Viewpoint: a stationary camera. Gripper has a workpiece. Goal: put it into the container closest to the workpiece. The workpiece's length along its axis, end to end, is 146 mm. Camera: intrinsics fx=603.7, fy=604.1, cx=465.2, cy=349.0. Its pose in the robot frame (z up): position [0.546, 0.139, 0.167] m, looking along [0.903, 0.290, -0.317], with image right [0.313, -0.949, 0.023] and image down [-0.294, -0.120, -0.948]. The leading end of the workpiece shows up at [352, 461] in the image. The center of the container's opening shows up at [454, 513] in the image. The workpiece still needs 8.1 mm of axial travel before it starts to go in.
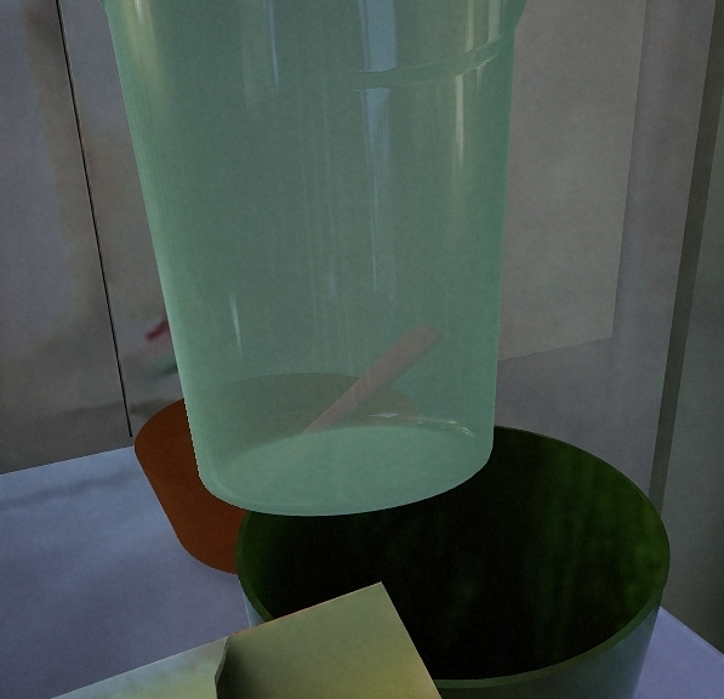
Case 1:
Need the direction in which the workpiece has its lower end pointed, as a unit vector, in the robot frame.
[-0.14, -0.11, -0.98]
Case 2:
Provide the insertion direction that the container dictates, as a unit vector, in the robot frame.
[0.00, 0.00, -1.00]
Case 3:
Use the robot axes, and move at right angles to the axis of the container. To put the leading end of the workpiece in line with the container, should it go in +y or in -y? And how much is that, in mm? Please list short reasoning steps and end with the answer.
Move right ≈ 19.0 mm, along [0.41, -0.91, 0.00]
Move away from the camera ≈ -6.3 mm, along [0.91, 0.41, 0.00]
y: 19.0 × -0.91 + -6.3 × 0.41 = -19.9 mm
Final answer: -y, 19.9 mm
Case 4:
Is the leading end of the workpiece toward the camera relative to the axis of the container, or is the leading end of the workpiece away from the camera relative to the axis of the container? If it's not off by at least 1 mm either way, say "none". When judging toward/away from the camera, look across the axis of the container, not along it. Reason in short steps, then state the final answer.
Lower end at [352, 461], container at [454, 513]
Gap along the axis ≈ 8.1 mm
Pushed straight in, it lands at [354, 498]
Its miss has a component of 18.6 px away from the camera
Scale that way ≈ 2.94 px/mm
Offset = 18.6 / 2.94 = 6.3 mm
Final answer: Away
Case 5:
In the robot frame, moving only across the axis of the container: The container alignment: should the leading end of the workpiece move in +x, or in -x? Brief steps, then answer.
Move right ≈ 19.0 mm, along [0.41, -0.91, 0.00]
Move away from the camera ≈ -6.3 mm, along [0.91, 0.41, 0.00]
x: 19.0 × 0.41 + -6.3 × 0.91 = 2.1 mm
Final answer: +x
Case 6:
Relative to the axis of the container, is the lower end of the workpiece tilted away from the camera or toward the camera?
Toward
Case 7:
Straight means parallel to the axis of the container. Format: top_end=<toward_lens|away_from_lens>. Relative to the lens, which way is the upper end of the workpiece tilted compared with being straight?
top_end=away_from_lens
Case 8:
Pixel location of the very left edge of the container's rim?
[247, 521]
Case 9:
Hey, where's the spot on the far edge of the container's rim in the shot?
[441, 425]
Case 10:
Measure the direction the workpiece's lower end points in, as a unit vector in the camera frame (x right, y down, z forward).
[0.03, 0.99, 0.15]
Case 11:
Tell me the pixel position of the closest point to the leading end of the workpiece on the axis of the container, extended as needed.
[455, 475]
